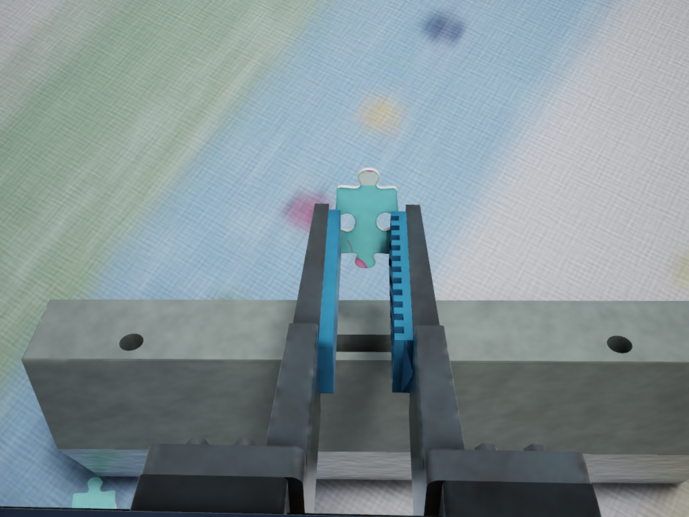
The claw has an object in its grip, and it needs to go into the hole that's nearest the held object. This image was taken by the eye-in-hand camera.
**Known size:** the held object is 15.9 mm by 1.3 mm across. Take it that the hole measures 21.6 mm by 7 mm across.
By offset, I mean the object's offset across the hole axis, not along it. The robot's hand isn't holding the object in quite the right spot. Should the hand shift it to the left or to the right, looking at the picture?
It should shift it to the right.
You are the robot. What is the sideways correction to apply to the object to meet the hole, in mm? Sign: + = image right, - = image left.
+1.9 mm
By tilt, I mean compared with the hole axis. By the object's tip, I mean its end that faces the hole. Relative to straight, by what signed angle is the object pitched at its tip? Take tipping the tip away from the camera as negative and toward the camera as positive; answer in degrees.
+5°
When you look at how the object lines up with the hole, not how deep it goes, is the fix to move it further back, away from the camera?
No
